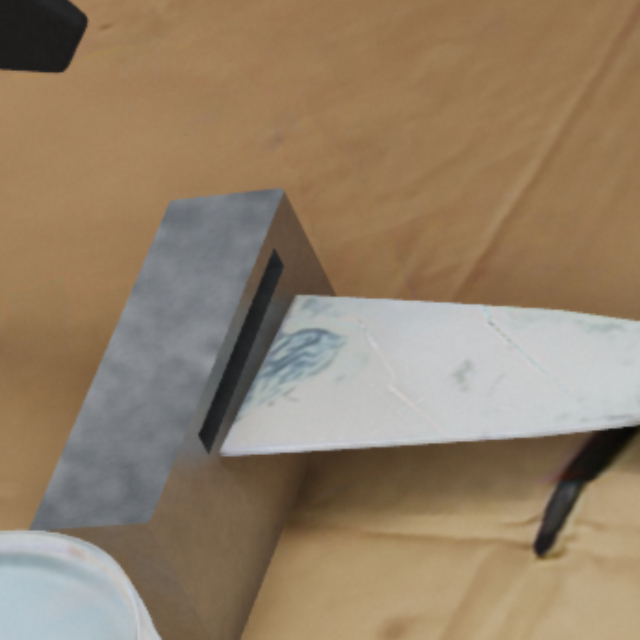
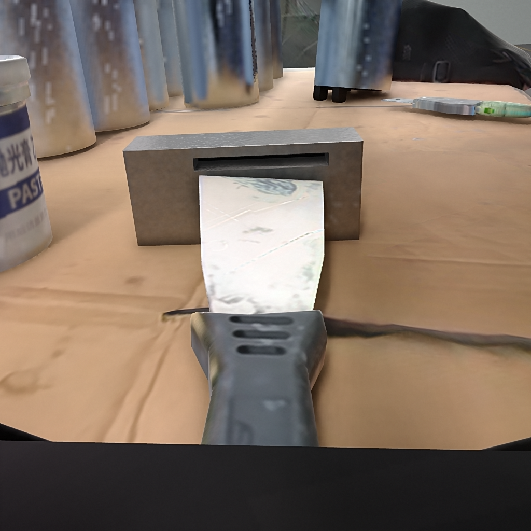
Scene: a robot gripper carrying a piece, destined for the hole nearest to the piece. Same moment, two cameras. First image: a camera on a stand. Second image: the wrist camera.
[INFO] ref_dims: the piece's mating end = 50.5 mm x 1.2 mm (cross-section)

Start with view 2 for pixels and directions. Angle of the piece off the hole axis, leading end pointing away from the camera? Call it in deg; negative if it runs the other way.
-6

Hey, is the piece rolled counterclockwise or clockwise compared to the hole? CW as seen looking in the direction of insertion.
clockwise

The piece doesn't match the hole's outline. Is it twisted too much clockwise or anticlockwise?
clockwise

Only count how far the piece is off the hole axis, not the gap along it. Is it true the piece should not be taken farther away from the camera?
Yes

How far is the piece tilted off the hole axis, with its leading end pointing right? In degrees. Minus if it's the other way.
0
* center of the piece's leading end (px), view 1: [258, 373]
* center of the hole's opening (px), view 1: [242, 349]
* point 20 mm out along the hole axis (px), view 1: [330, 341]
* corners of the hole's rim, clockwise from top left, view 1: [274, 247], [284, 266], [208, 455], [198, 435]
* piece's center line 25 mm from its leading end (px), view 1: [372, 374]
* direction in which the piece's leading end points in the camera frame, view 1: [-0.90, -0.01, 0.43]
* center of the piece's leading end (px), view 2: [261, 179]
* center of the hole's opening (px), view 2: [260, 162]
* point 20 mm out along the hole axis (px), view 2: [260, 176]
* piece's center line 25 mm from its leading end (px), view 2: [260, 206]
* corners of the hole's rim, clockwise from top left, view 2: [192, 158], [328, 152], [328, 166], [194, 171]
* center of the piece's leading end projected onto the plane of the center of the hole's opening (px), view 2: [261, 178]
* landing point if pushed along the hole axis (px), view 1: [254, 374]
